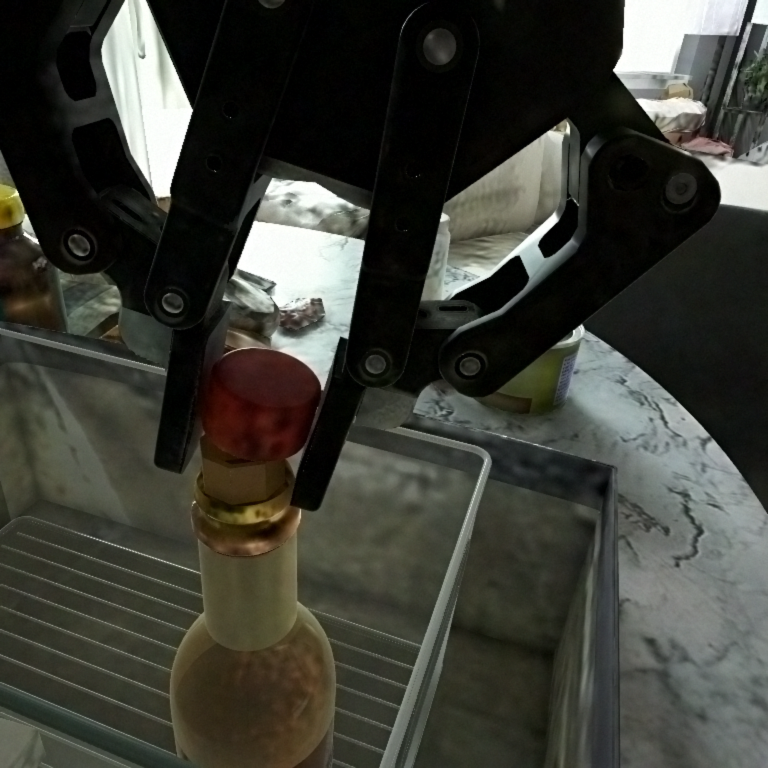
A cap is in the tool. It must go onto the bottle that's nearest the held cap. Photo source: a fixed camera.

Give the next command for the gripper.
Tilt the cap's top 12 degrees left and 5 degrees farther from the camera, pivoting on its leading end. Shift the cap 3.1 mm left. Then slide it straight on.
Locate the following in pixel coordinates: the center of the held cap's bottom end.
(255, 425)
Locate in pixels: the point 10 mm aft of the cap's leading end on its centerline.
(264, 390)
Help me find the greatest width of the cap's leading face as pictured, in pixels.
108
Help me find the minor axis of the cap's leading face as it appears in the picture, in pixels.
67
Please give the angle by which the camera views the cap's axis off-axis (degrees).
52
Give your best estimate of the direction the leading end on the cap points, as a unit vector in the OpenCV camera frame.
[-0.29, 0.81, 0.52]
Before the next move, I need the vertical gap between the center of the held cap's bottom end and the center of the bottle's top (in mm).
3.8
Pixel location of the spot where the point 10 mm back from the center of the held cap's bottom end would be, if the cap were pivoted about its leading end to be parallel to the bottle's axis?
(254, 387)
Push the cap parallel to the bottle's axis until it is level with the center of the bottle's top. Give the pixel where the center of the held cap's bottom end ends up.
(256, 439)
